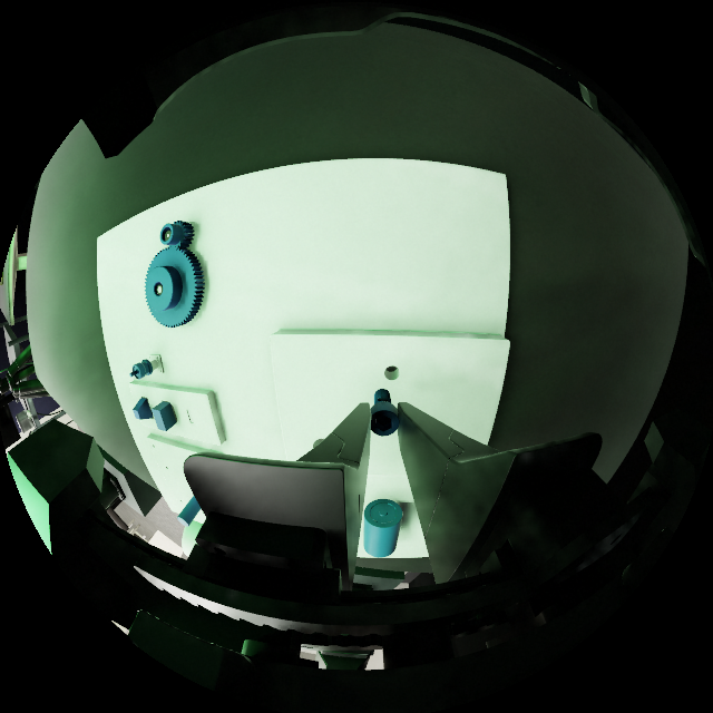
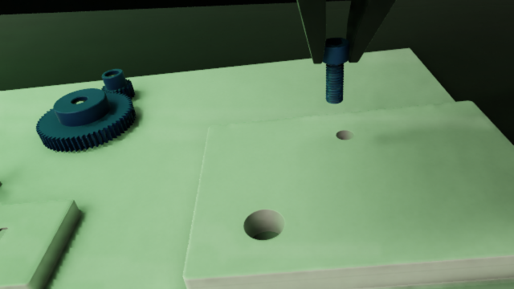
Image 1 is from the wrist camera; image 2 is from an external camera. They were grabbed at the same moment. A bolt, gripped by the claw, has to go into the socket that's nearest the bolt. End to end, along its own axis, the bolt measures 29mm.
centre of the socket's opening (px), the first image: [392, 373]
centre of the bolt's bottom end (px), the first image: [382, 395]
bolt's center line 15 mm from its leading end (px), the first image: [382, 409]
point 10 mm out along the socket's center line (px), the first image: [393, 379]
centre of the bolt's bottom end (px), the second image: [334, 99]
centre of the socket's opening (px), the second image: [345, 134]
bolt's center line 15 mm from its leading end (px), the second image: [334, 71]
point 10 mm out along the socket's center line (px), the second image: [345, 118]
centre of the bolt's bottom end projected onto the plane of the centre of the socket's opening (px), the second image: [334, 139]
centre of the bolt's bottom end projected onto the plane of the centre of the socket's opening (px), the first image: [381, 378]

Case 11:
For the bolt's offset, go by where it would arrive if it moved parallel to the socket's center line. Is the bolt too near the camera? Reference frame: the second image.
Yes

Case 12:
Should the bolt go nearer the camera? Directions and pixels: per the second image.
No

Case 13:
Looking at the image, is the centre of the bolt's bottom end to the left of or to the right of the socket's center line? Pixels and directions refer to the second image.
left

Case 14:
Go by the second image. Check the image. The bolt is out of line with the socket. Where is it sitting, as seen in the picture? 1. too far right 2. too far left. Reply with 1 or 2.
2
